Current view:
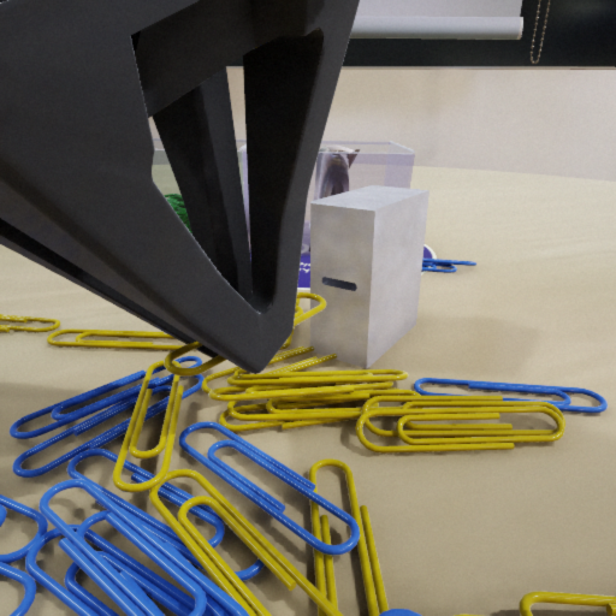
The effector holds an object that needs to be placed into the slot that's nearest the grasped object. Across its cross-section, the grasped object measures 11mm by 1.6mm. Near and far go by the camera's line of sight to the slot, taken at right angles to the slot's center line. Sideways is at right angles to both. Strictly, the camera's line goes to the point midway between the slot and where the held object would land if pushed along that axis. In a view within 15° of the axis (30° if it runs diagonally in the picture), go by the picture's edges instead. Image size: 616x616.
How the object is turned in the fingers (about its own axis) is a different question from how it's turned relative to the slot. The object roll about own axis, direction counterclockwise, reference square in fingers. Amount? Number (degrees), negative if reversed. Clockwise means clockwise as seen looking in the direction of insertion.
-5.1
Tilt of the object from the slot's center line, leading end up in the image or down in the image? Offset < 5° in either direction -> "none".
none
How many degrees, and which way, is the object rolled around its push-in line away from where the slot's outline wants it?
5.3° clockwise.
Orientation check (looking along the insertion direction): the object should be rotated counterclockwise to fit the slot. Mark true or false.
True
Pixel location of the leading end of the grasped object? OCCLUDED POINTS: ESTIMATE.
[316, 296]
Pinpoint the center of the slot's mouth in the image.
[339, 283]
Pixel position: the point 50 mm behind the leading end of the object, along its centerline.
[174, 371]
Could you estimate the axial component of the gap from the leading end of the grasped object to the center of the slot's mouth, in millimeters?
12.5 mm
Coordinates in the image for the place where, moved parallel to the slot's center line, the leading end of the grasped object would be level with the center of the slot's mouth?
[339, 283]
